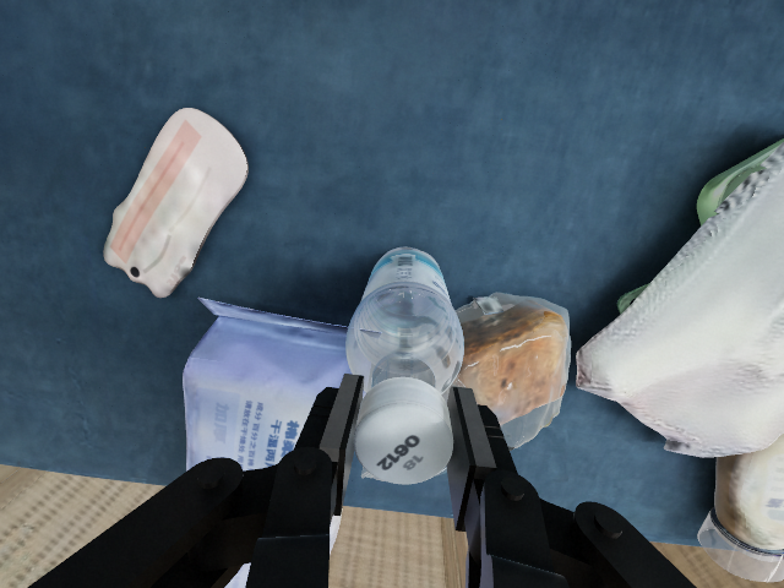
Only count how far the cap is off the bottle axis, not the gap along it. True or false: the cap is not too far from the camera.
True
